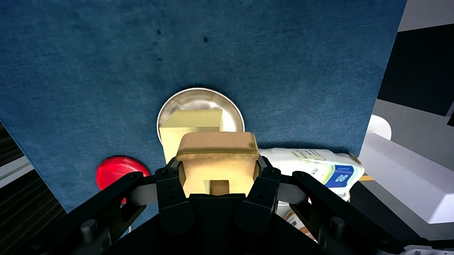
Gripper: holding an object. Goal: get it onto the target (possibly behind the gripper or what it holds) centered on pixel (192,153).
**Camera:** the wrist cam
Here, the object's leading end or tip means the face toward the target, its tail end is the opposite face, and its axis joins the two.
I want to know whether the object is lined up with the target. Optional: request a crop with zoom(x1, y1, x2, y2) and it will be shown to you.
zoom(120, 75, 300, 255)
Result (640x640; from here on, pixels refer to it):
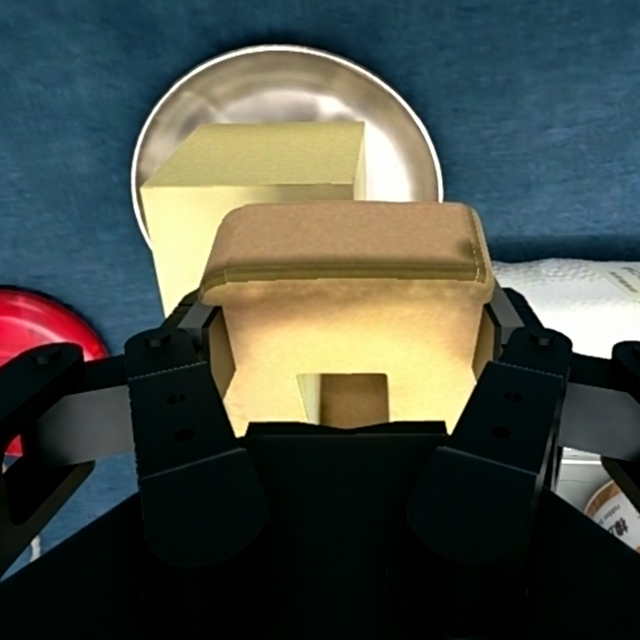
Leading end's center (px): [351, 327]
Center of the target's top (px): [257, 278]
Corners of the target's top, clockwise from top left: [139, 187], [358, 188], [359, 356], [169, 357]
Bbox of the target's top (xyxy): [139, 187, 359, 357]
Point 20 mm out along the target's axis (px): [246, 313]
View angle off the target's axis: 35 deg
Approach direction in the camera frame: [-0.02, -0.40, 0.92]
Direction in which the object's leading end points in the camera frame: [-0.02, -0.60, 0.80]
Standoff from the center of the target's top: 0.020 m
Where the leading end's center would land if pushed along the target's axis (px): [352, 291]
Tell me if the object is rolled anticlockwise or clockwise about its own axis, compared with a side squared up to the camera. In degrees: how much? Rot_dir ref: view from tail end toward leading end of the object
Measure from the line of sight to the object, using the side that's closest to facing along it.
Anticlockwise, 2 deg
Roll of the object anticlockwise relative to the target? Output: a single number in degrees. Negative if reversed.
0
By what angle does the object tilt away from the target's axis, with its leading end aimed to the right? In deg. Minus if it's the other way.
-3
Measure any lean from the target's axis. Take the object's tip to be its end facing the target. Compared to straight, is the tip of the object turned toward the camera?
Yes
